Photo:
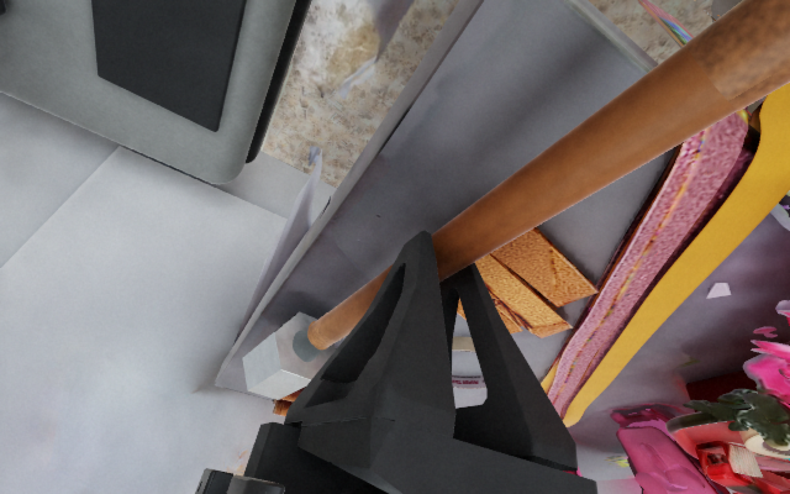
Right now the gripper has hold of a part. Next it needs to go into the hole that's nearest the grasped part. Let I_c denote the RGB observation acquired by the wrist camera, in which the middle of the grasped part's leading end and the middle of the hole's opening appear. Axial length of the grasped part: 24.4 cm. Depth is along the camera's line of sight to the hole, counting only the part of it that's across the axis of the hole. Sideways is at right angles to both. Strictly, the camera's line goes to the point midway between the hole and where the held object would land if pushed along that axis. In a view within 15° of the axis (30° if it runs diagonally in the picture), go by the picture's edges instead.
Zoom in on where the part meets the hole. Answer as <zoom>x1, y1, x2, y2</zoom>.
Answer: <zoom>250, 290, 380, 420</zoom>
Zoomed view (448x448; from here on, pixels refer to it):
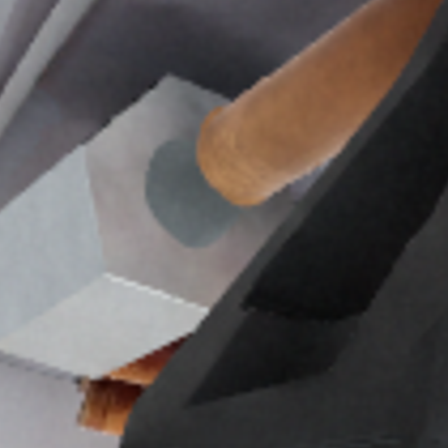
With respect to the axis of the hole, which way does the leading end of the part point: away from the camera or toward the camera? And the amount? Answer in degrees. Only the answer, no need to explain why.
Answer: 6 degrees away
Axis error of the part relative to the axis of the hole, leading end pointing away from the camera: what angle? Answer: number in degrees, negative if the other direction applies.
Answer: 6
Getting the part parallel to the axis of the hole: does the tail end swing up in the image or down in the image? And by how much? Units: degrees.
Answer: 0 degrees
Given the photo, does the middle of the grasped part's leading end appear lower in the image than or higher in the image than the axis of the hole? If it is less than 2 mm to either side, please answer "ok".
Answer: ok
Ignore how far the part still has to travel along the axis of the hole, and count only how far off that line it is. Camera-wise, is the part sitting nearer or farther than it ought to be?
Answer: farther
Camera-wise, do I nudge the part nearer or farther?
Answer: nearer
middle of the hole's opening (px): [195, 190]
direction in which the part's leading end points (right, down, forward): [-0.52, 0.42, 0.74]
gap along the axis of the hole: 6 mm
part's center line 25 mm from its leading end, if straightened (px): [308, 111]
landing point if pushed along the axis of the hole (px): [228, 163]
